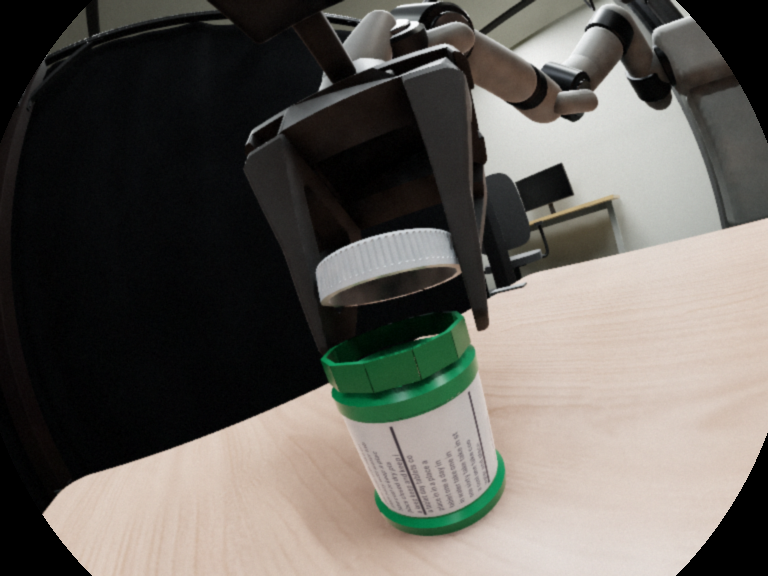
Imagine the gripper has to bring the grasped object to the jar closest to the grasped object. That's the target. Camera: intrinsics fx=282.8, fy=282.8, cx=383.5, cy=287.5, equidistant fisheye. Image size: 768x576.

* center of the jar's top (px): (391, 334)
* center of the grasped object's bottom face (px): (393, 288)
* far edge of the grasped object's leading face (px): (394, 298)
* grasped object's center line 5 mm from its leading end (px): (389, 271)
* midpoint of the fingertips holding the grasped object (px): (405, 345)
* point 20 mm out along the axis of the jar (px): (365, 254)
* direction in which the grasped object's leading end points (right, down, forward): [0.23, 0.96, -0.18]
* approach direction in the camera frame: [0.31, 0.95, 0.03]
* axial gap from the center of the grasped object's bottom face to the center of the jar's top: 10 mm
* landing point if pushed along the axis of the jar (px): (403, 321)

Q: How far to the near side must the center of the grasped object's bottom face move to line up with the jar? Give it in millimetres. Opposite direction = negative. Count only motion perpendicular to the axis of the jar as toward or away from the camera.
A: 13

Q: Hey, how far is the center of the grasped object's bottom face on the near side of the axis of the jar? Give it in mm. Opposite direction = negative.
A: -13

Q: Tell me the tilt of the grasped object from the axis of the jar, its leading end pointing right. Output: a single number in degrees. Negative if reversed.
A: -4

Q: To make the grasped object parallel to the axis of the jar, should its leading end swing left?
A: no

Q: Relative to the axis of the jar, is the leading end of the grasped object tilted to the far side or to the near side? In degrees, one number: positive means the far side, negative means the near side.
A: -12
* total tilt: 13 degrees
